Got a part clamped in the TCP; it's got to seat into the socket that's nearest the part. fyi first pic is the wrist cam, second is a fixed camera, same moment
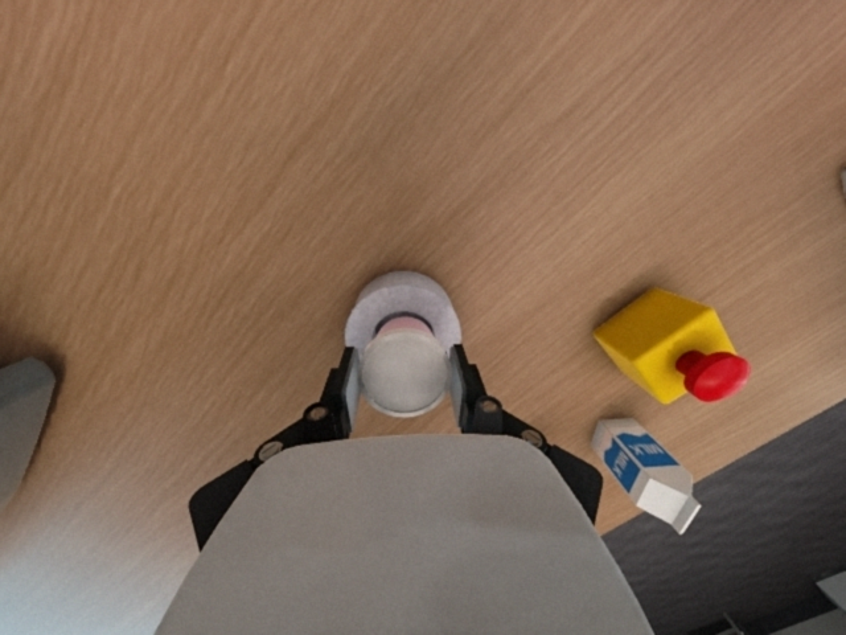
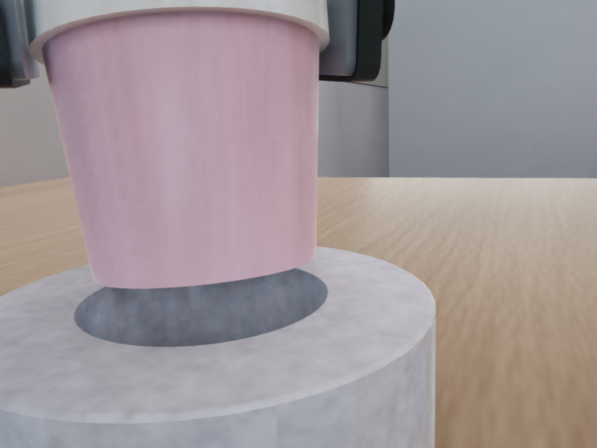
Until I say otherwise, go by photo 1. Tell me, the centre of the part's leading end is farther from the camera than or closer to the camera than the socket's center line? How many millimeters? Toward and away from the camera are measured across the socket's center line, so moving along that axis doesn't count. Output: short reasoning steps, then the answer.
Photo 1: leading end at (405, 344), socket at (403, 340)
Photo 2: leading end at (208, 264), socket at (205, 295)
Let g be the gap along the axis, d the offset away from photo 1's camera, and s the offset to the right in photo 1
s ≈ 1.0 mm
In photo 1 it looks 2.9 mm out along the axis: 0.48 g + 0.88 d = 2.9
In photo 2 it looks 6.0 mm out along the axis: 0.95 g - 0.31 d + 0.05 s = 6.0
Solving: g = 6.2 mm, d = -0.1 mm
Answer: 0.1 mm closer
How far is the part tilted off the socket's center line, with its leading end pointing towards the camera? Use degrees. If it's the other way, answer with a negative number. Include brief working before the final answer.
If it were straight, the part would be seen about 30° from end-on
It's seen about 23° from end-on
Its tail end leans 30 - 23 = 7° closer to the camera, so its leading end points farther from the camera
Answer: -7
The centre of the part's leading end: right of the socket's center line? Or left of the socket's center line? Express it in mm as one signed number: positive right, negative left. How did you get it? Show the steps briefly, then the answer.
Leading end at (405, 344), socket at (403, 340)
Gap along the axis ≈ 6.2 mm
Pushed straight in, it lands at (405, 340)
Its miss has a component of 1.3 px right
Scale that way ≈ 1.27 px/mm
Offset = 1.3 / 1.27 = 1.0 mm
Answer: 1.0
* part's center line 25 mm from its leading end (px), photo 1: (405, 358)
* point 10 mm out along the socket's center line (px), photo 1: (403, 346)
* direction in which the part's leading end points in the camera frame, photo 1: [-0.06, -0.29, 0.95]
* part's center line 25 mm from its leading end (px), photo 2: (195, 140)
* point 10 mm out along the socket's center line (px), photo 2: (201, 247)
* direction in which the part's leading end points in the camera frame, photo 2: [0.08, 0.99, 0.08]
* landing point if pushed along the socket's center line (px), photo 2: (210, 294)
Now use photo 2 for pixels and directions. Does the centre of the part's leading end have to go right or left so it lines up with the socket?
left
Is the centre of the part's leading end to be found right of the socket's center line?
yes
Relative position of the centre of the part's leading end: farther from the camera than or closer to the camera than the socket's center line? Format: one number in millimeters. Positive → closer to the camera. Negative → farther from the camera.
-0.3
